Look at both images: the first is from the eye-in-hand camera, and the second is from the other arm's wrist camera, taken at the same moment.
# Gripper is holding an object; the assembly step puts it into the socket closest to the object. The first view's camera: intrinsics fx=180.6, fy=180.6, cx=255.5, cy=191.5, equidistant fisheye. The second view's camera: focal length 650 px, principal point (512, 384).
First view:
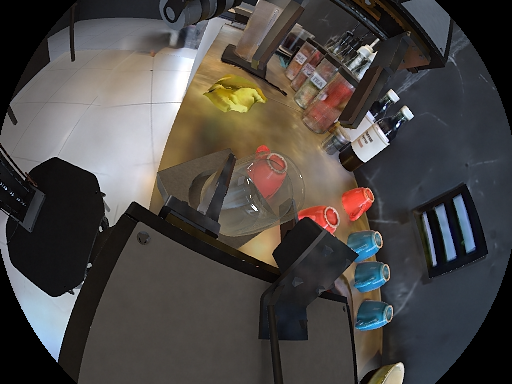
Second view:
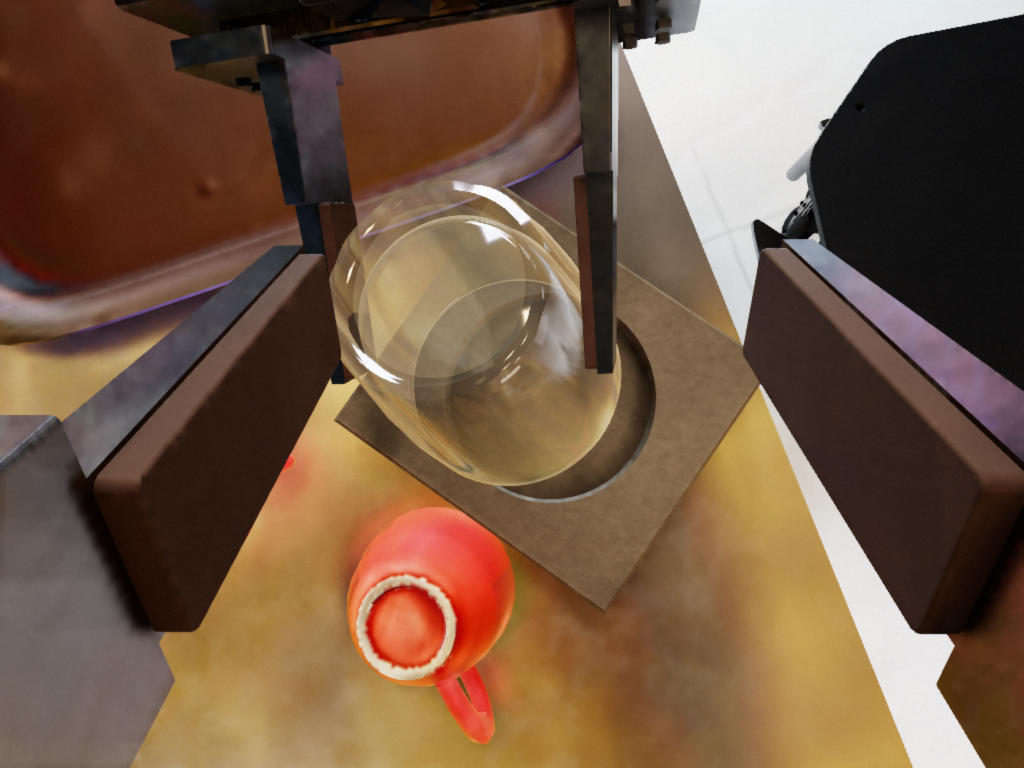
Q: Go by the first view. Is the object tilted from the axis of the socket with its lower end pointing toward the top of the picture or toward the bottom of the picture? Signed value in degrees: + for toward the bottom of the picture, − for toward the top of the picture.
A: -12.7
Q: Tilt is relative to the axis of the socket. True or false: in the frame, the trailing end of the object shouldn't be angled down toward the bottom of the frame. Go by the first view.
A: True
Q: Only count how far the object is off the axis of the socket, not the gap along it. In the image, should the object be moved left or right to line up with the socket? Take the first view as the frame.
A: Left
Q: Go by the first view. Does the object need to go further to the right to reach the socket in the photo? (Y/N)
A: N
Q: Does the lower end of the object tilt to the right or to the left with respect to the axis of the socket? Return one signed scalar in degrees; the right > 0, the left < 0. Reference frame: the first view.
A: -7.4
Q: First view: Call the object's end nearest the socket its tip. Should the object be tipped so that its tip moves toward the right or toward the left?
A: Its tip should move toward the right.
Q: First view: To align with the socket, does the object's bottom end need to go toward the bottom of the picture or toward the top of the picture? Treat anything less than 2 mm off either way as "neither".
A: Up
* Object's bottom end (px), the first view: (233, 201)
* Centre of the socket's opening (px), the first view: (220, 196)
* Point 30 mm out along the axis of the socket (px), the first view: (229, 184)
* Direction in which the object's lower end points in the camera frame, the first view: [-0.54, 0.21, 0.82]
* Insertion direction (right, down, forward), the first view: [-0.43, 0.44, 0.79]
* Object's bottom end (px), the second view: (511, 377)
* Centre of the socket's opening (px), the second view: (550, 396)
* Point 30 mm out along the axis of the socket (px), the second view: (552, 390)
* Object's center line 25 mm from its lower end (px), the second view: (493, 355)
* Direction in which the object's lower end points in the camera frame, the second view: [0.22, 0.25, 0.94]
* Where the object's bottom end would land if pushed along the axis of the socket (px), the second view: (512, 380)
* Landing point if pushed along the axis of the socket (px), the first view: (229, 206)
